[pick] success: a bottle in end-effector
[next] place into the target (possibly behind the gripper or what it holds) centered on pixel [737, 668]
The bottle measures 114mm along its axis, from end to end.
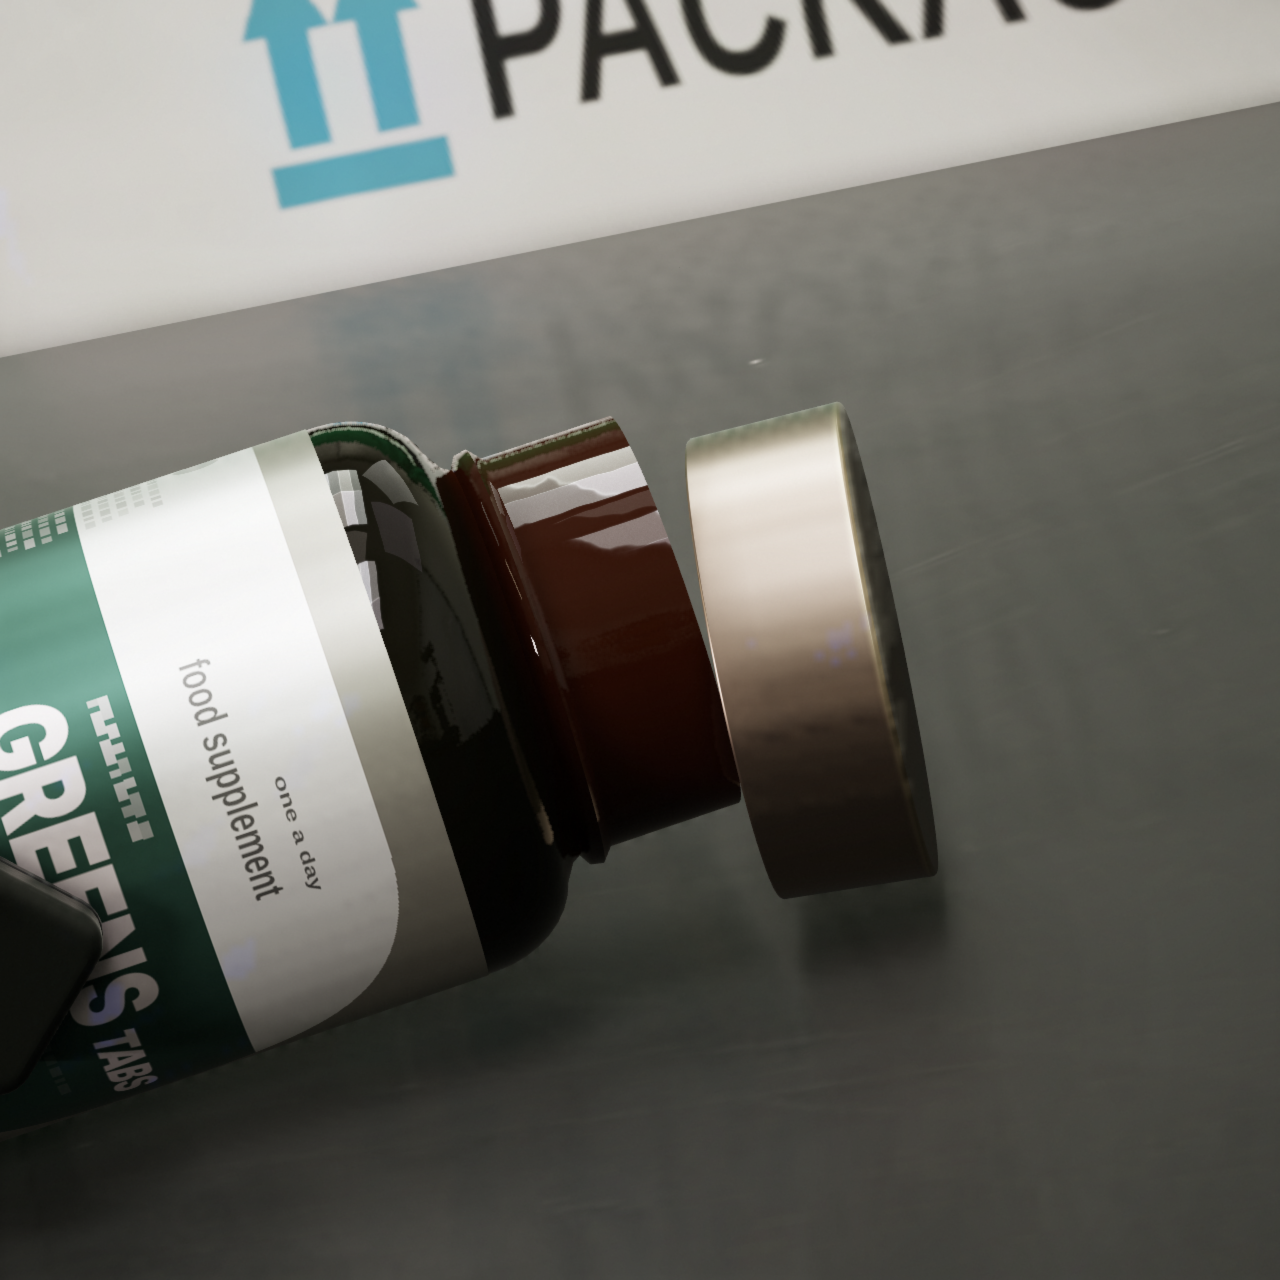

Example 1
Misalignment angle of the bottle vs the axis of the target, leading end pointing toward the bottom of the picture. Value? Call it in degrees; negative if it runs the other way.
-7
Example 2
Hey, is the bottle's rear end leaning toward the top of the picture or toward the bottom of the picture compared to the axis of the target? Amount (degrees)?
Down, 7 degrees
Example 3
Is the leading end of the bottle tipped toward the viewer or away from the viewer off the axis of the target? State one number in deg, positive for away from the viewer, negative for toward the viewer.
+11
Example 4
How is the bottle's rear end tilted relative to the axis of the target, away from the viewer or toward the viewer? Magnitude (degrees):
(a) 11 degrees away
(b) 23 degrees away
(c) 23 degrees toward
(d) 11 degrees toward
d
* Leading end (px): (673, 609)
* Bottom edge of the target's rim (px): (784, 896)
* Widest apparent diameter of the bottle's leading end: 407 px
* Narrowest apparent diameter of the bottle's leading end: 37 px
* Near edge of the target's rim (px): (717, 674)
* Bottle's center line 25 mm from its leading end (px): (459, 681)
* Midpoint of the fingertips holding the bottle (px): (93, 930)
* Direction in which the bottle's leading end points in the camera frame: [0.94, -0.32, 0.08]
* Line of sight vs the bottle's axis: 85 degrees
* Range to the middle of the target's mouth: 48.1 cm
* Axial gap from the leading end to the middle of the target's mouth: 5 mm
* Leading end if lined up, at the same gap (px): (690, 678)
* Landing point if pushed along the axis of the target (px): (720, 600)
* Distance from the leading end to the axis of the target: 9 mm
